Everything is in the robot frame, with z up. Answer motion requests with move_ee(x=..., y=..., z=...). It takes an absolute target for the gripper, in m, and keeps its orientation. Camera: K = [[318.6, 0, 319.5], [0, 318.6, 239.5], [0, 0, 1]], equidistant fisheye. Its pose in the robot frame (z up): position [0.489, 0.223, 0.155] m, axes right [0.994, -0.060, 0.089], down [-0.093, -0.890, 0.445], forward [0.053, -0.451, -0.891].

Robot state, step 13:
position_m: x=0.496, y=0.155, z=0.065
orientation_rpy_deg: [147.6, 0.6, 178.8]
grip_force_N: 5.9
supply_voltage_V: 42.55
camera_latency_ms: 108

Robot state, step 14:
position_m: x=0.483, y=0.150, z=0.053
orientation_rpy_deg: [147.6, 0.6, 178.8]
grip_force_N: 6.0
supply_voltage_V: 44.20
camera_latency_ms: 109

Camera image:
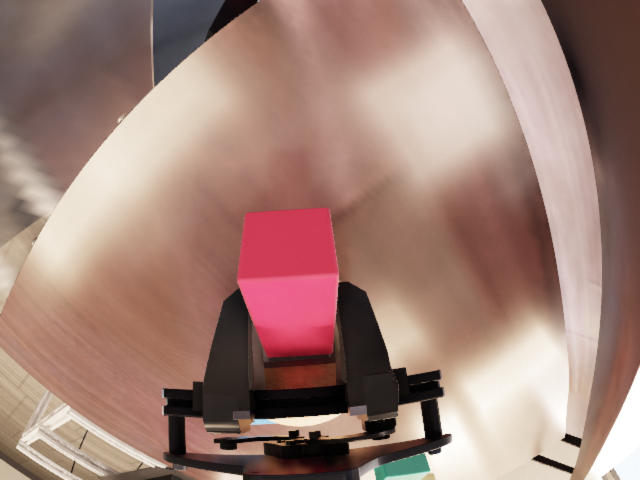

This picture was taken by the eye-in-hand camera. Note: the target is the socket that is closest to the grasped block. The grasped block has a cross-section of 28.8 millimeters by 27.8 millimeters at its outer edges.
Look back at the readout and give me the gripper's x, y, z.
x=0.483, y=0.150, z=0.053
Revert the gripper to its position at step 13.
move_ee(x=0.496, y=0.155, z=0.065)
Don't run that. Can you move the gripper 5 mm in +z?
move_ee(x=0.483, y=0.150, z=0.058)
